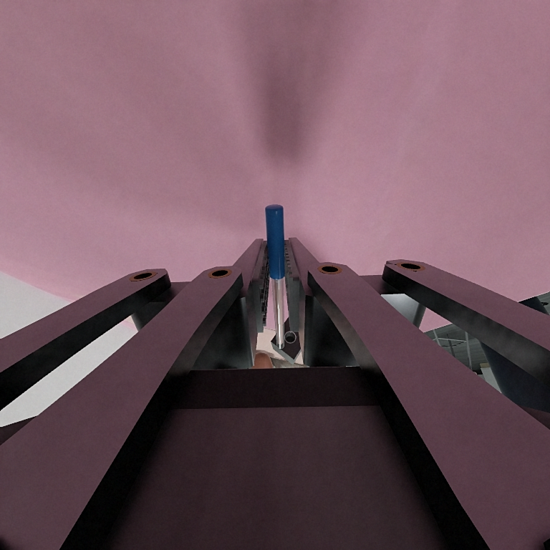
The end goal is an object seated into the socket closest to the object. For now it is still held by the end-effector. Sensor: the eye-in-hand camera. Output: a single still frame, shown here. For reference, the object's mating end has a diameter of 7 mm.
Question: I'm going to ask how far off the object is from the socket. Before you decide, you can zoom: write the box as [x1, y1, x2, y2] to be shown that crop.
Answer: [230, 290, 330, 390]
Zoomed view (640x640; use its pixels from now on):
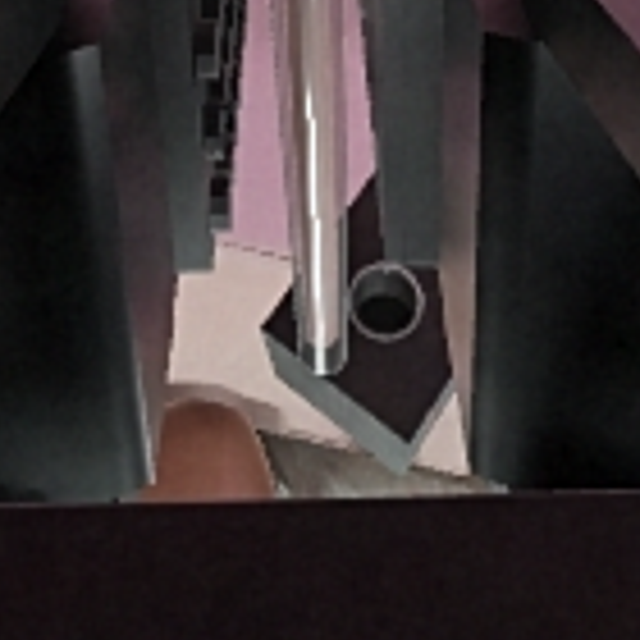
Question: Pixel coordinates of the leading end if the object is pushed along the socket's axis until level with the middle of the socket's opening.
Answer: (323, 359)
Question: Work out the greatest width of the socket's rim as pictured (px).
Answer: 69
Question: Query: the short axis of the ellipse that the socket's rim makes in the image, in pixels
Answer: 66
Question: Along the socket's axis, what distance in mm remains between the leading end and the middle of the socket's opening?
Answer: Can't tell exactly when looking along the axis: roughly 0 to 12 mm. A look from the side would help.
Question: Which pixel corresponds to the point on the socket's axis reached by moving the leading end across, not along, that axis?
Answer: (385, 297)
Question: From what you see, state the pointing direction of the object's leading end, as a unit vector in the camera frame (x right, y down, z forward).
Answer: [0.04, 0.77, 0.63]
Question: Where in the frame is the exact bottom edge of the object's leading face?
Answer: (323, 379)
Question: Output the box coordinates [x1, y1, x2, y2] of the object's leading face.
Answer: [299, 334, 347, 379]
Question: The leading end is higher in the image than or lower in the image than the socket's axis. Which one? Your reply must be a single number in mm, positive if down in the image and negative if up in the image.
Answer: 8
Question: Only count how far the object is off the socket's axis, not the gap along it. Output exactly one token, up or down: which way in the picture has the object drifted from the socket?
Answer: down
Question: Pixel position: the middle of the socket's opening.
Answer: (384, 301)
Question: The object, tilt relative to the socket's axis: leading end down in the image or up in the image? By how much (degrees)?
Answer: 18 deg down
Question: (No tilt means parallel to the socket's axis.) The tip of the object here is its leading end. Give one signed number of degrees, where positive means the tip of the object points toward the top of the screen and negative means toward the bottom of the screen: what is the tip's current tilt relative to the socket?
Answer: -18
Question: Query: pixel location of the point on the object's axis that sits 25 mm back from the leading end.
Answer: (318, 254)
